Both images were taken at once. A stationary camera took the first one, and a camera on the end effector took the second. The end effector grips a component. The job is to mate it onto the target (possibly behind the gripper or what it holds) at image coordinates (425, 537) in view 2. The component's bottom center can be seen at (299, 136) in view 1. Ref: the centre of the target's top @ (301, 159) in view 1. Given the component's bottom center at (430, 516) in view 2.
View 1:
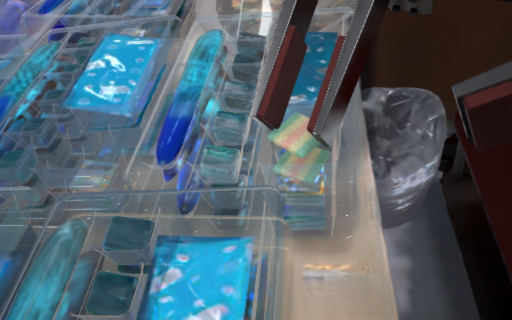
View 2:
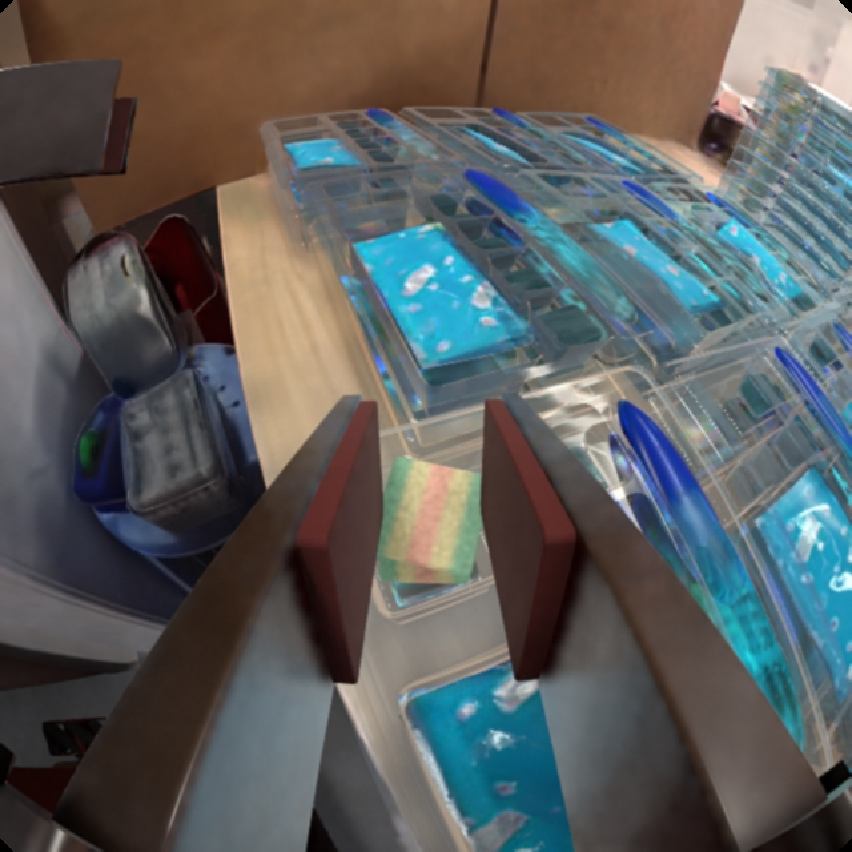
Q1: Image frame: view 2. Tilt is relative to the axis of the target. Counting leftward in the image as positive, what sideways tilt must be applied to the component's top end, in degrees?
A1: -3.9°
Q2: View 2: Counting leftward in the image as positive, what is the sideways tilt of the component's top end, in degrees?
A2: 3.9°
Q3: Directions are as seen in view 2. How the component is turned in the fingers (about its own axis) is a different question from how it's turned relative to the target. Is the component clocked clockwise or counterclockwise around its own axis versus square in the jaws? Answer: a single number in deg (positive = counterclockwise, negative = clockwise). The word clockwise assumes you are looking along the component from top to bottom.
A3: -14.7
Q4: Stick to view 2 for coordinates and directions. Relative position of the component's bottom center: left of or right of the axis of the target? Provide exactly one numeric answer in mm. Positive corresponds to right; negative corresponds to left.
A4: 0.1
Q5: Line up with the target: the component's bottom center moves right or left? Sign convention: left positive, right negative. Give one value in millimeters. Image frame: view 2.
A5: 0.1
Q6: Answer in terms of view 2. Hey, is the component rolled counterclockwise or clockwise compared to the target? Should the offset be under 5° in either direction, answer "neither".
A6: clockwise
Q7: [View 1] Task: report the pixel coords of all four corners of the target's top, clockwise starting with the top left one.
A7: (291, 140), (330, 150), (312, 180), (272, 169)
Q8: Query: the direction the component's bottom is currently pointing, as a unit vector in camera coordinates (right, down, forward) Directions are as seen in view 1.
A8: [0.08, 0.69, 0.72]
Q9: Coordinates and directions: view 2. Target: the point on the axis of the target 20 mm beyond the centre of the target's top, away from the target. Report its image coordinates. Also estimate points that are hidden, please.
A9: (432, 505)
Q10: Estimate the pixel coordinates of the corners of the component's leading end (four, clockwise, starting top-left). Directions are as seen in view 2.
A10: (396, 460), (490, 480), (469, 578), (366, 552)
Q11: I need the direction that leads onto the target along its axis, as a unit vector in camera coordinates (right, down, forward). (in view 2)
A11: [-0.06, 0.55, 0.83]
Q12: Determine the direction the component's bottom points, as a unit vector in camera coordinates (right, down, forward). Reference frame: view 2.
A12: [0.00, 0.55, 0.83]
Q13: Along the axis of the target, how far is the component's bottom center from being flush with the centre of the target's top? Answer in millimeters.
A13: 14.5 mm
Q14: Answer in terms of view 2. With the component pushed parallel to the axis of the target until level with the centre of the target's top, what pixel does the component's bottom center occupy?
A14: (426, 537)
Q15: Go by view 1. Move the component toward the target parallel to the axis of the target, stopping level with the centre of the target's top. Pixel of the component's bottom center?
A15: (301, 159)
